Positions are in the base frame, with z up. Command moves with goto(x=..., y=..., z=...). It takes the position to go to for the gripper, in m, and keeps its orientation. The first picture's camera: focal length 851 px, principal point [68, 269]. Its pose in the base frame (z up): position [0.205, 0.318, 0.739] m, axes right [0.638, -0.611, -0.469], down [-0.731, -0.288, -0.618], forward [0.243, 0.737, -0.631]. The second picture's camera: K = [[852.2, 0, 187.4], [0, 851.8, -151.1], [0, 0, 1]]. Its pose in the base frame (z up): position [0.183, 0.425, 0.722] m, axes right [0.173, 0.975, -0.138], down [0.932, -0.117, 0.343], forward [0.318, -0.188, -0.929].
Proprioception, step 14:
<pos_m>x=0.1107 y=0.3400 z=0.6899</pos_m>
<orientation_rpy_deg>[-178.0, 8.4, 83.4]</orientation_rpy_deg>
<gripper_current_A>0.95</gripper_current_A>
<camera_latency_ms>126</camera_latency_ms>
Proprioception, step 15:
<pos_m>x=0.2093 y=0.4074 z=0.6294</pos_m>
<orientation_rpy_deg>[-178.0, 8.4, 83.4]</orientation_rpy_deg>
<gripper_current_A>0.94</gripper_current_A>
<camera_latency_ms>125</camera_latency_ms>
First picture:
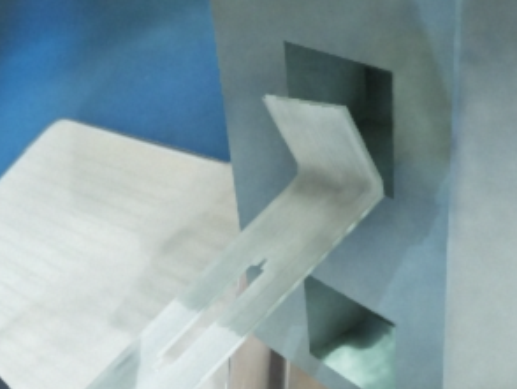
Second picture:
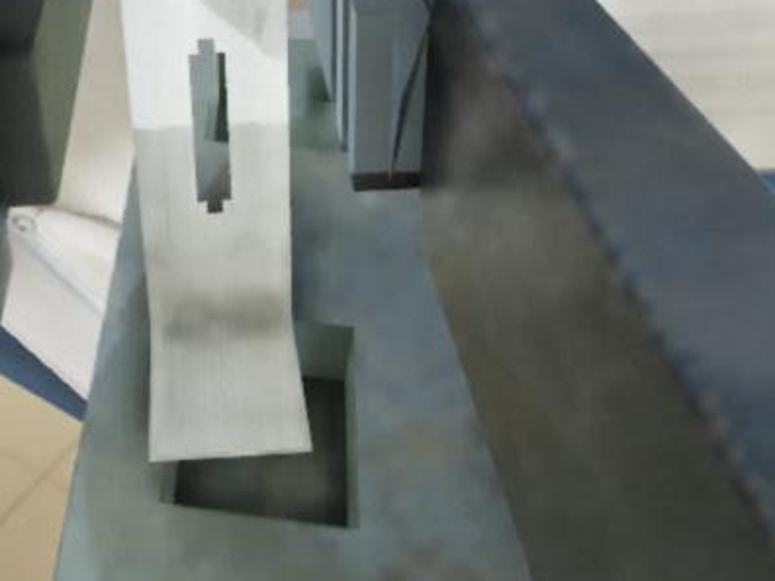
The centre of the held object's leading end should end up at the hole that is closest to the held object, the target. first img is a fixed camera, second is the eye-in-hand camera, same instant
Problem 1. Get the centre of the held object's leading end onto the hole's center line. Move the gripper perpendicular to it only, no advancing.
goto(x=0.2100, y=0.4121, z=0.6290)

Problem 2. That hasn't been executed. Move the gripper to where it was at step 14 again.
goto(x=0.1107, y=0.3400, z=0.6899)
